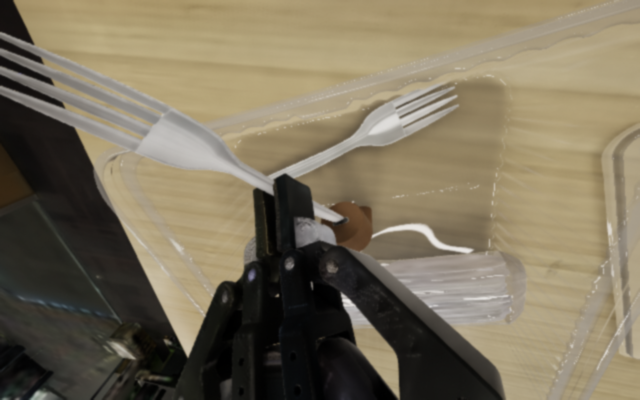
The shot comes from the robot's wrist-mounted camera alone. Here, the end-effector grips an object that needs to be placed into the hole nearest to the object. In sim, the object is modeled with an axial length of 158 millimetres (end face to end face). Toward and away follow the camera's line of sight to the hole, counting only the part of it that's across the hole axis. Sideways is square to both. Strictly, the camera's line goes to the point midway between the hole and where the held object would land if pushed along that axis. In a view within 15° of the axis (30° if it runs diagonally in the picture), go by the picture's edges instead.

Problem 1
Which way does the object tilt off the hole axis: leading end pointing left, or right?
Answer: right
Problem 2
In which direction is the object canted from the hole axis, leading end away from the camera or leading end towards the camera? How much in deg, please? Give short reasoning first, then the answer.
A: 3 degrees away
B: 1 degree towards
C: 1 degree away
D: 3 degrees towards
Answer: If it were straight, the object would be seen about 38° from end-on
It's seen about 35° from end-on
Its back end leans 38 - 35 = 3° towards the camera, so its leading end points away from the camera
Final answer: A
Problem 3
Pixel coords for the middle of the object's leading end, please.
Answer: (340,219)
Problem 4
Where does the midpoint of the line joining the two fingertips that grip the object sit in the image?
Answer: (282,187)
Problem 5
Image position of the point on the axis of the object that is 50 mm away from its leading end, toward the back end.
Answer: (293,198)
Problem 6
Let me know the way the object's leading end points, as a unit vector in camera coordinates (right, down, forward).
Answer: [0.59, 0.31, 0.74]
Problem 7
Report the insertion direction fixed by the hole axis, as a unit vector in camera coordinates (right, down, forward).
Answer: [0.48, 0.51, 0.71]
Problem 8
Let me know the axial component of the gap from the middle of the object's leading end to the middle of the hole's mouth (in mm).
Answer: 1.2 mm
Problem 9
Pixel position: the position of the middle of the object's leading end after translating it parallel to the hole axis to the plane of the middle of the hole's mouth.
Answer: (340,220)
